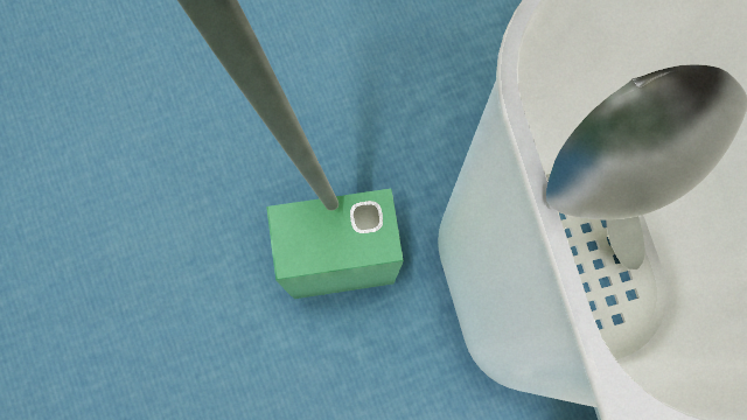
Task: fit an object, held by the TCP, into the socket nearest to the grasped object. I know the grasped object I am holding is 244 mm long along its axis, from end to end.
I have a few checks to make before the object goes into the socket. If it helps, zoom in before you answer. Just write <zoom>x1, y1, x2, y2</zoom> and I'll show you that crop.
<zoom>260, 110, 430, 280</zoom>
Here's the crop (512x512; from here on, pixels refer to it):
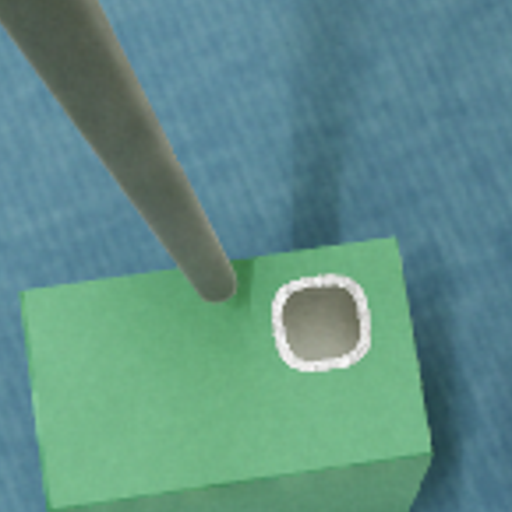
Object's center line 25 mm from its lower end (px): [159, 188]

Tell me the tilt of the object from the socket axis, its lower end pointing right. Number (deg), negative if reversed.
7

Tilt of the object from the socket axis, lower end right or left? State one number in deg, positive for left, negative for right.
-7

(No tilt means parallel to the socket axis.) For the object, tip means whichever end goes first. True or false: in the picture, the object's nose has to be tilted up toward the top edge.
True

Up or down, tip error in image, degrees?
Down 3°

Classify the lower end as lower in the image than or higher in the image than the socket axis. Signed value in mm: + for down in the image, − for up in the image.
-2.0

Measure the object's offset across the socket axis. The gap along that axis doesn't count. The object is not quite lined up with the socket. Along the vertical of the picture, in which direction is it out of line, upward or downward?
Upward
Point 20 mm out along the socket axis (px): [324, 268]

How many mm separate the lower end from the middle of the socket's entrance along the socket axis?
Can't tell exactly when looking along the axis: about 0 to 13 mm. A look from the side would help.
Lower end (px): [217, 285]
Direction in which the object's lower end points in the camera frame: [0.11, 0.26, 0.96]
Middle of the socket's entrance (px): [321, 322]
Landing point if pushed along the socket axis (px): [220, 298]
